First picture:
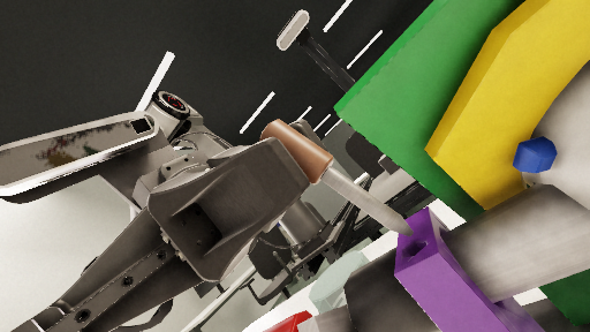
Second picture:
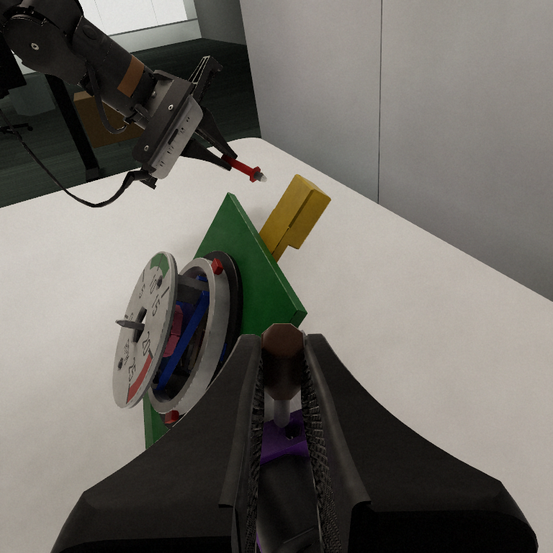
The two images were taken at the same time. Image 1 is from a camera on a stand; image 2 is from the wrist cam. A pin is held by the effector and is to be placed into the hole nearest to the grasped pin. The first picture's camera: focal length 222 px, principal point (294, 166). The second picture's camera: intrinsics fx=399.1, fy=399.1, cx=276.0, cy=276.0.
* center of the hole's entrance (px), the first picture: (414, 247)
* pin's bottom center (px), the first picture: (411, 234)
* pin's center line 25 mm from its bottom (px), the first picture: (346, 187)
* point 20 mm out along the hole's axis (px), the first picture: (369, 196)
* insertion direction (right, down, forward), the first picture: [0.63, 0.76, -0.18]
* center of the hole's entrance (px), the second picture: (291, 428)
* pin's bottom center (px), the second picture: (281, 425)
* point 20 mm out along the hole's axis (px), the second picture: (284, 396)
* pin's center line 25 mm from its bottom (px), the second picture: (281, 396)
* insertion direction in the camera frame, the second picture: [0.14, 0.80, 0.59]
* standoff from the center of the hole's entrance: 2.4 mm
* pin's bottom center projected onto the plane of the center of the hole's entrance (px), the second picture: (282, 428)
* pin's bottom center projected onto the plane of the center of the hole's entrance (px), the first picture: (417, 240)

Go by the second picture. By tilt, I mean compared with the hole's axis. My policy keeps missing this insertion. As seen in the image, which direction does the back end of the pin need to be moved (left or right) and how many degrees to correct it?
Left, 6 degrees

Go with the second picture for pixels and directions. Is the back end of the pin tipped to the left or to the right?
right

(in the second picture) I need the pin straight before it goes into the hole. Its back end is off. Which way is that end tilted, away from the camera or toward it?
Toward the camera.

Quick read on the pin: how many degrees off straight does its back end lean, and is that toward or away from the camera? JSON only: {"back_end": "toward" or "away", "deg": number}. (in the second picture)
{"back_end": "toward", "deg": 13}

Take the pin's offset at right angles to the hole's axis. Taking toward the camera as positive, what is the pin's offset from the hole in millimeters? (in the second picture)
-0.8 mm
